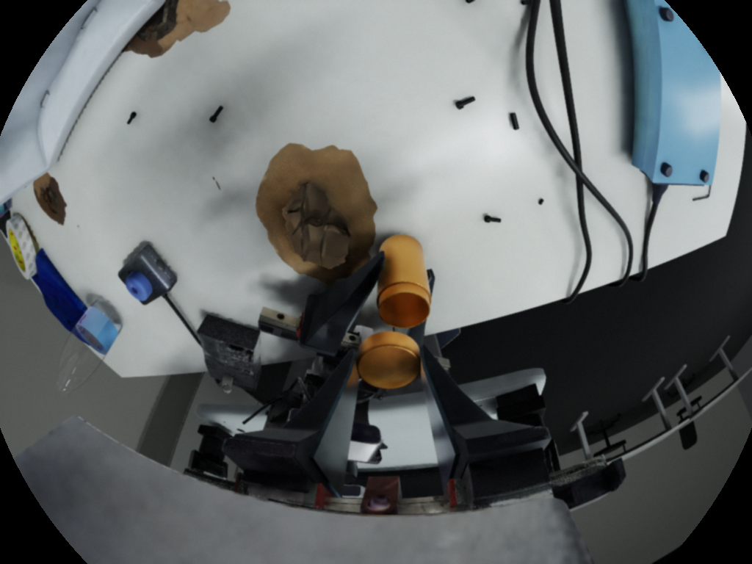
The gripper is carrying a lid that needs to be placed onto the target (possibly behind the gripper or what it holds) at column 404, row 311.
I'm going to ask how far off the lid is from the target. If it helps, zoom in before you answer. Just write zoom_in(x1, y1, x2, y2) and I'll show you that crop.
zoom_in(300, 250, 460, 410)
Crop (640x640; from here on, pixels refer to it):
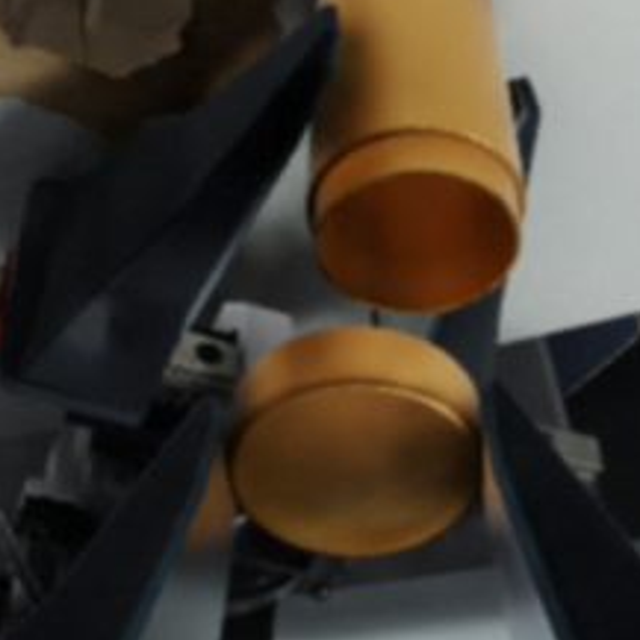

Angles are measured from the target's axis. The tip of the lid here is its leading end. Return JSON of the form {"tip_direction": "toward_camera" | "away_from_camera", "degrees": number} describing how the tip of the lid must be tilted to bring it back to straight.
{"tip_direction": "toward_camera", "degrees": 12}

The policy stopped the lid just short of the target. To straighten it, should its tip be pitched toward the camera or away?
Its tip should be pitched toward the camera.

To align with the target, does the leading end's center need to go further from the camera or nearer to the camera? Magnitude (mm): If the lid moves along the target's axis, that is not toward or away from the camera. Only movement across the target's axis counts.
Nearer, 5 mm

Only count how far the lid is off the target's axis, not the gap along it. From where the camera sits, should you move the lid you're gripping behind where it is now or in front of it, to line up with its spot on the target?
In front

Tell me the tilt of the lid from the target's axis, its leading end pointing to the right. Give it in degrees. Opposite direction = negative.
-1

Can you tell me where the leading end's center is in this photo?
(355, 422)

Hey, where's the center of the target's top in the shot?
(418, 247)

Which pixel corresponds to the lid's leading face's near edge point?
(351, 325)

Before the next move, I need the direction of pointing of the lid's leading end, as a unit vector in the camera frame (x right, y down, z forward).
[0.04, -0.47, 0.88]

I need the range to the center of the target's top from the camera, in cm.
16.4 cm

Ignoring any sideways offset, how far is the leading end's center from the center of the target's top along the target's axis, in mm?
28 mm

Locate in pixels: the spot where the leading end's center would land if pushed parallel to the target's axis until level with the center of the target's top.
(356, 270)

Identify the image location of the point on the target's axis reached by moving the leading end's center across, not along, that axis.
(425, 400)

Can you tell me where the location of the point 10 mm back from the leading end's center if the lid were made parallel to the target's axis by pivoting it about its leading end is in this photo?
(355, 486)
